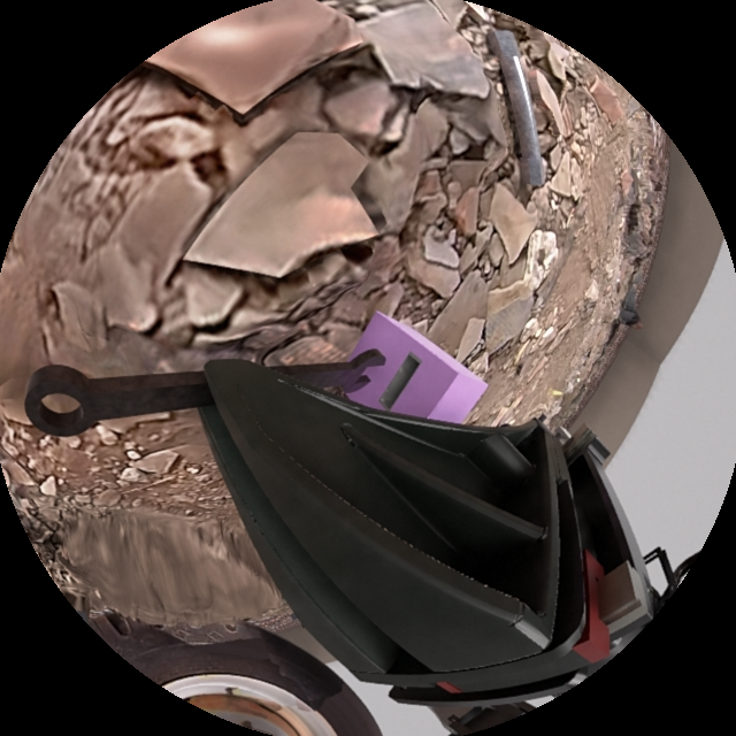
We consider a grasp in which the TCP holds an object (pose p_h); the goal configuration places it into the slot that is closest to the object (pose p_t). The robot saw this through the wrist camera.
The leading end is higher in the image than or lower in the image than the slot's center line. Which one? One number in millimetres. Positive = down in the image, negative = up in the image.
-3

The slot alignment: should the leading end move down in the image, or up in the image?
Down

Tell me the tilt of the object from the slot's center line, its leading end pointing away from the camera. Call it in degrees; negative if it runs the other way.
14.8

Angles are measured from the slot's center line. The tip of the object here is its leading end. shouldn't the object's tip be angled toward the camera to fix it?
yes

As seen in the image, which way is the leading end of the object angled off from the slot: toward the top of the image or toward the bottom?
top

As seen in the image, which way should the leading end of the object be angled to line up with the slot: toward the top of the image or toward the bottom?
bottom

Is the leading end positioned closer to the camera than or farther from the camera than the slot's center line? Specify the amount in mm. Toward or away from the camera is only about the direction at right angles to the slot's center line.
Farther, 3 mm

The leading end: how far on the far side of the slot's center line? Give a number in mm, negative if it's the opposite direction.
3

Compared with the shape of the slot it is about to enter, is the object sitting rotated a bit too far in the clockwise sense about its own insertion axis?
Yes

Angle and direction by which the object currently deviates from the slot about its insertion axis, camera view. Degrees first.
11.0° clockwise

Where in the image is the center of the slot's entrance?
(399, 382)

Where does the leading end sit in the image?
(375, 370)

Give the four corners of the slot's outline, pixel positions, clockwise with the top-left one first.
(409, 354), (420, 363), (389, 409), (380, 399)

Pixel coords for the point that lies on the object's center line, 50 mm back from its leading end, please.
(288, 379)

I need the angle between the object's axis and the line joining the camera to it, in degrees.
32.7°

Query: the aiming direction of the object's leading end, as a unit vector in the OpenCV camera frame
[0.56, -0.05, 0.83]

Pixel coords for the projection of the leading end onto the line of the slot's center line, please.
(378, 377)

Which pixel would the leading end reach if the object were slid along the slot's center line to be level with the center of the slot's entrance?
(396, 376)
